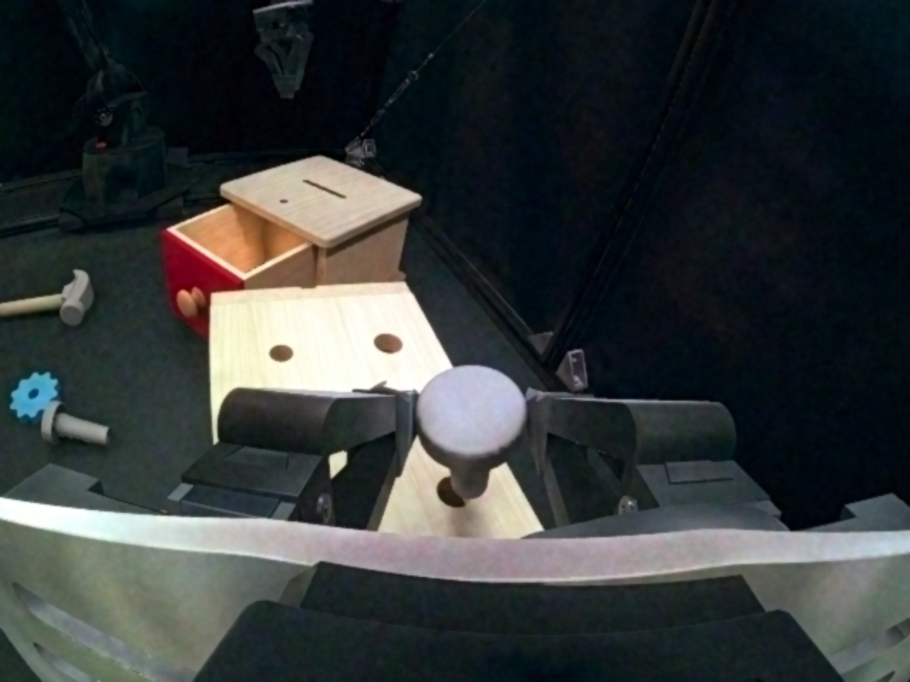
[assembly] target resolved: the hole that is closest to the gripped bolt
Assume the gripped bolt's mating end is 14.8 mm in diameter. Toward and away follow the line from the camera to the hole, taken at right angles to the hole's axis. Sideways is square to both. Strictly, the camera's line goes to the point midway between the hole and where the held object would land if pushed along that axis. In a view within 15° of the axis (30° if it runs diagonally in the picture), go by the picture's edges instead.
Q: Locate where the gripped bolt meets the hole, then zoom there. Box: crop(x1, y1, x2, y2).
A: crop(370, 380, 570, 580)
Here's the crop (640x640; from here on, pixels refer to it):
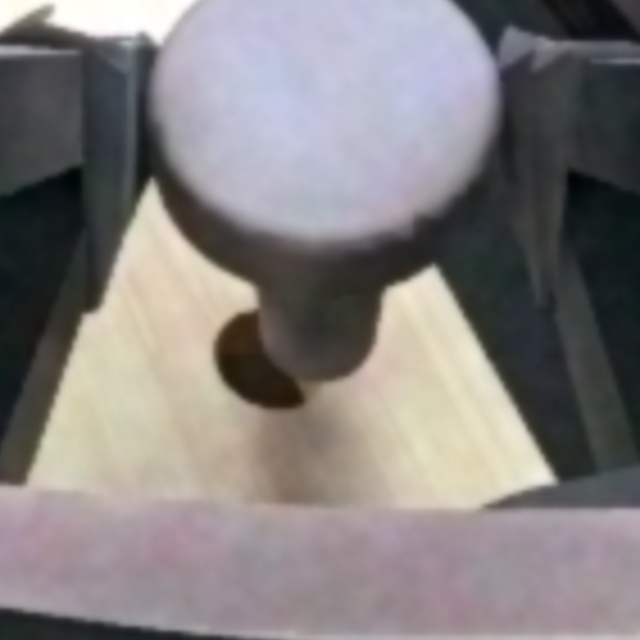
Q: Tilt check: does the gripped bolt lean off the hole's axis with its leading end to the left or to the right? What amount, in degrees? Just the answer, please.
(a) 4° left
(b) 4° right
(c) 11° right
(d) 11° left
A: c
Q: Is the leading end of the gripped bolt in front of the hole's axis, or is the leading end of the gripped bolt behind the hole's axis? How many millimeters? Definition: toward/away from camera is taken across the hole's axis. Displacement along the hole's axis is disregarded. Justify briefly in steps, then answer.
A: Leading end at [318, 331], hole at [271, 358]
Gap along the axis ≈ 13.2 mm
Pushed straight in, it lands at [291, 381]
Its miss has a component of 11.5 px toward the viewer
Scale that way ≈ 6.23 px/mm
Offset = 11.5 / 6.23 = 1.8 mm
So: In front, 1.8 mm
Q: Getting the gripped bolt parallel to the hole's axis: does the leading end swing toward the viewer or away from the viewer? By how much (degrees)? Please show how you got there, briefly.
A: Leading end at [318, 331]
50 mm back along its center line: [324, 116]
If it were straight, that would be at [453, 73]
The difference has a component of 80.5 px toward the viewer
At about 7.24 px/mm, that's 80.5 / 7.24 = 11.1 mm
Its back end leans asin(11.1 / 50) = 13° that way, so its leading end points away from the viewer
So: Toward, 13°
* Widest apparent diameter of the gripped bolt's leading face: 116 px
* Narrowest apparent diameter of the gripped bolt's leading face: 103 px
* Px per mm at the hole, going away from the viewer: 6.2
